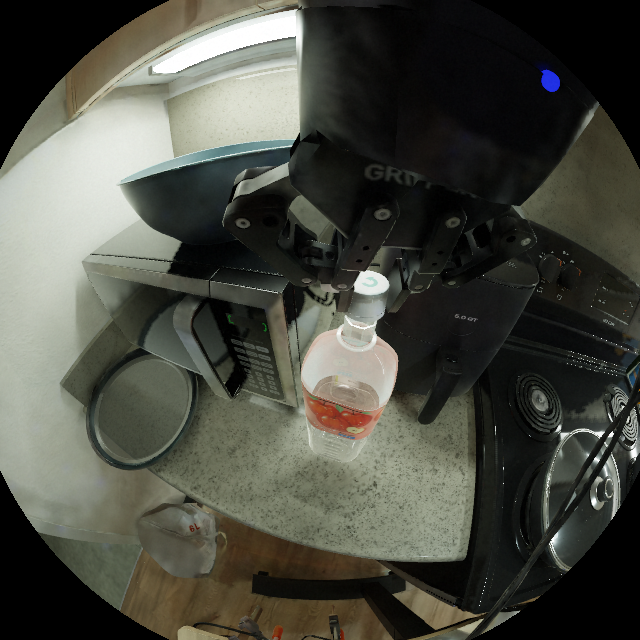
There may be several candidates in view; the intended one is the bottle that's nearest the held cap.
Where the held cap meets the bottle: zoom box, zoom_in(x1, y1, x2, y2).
zoom_in(310, 270, 410, 370)
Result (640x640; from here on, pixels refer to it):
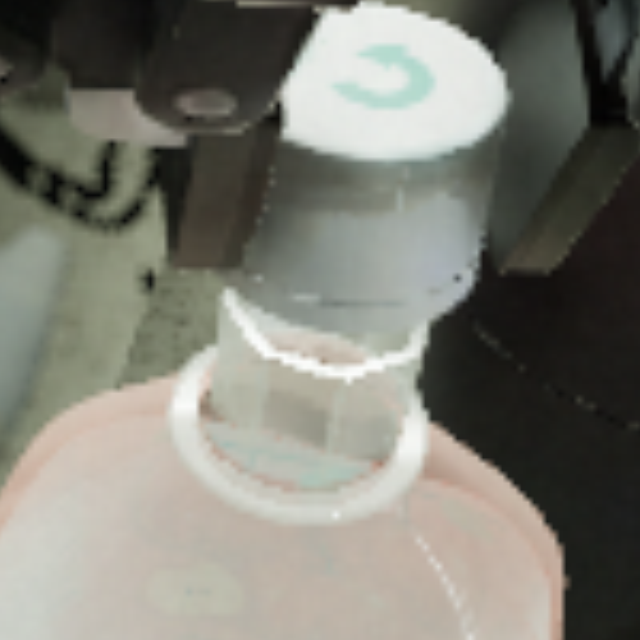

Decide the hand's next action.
It's lined up and straight, so slide it straight on.

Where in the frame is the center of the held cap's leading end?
x=341, y=242

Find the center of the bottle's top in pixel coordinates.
x=331, y=300

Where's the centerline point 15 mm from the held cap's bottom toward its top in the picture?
x=356, y=134

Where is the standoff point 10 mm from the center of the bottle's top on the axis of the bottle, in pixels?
x=342, y=235

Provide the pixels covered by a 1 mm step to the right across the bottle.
8.6

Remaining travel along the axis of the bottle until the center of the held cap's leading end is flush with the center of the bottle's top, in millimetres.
9.2 mm

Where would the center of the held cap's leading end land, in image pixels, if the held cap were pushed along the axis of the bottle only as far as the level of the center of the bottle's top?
x=330, y=301
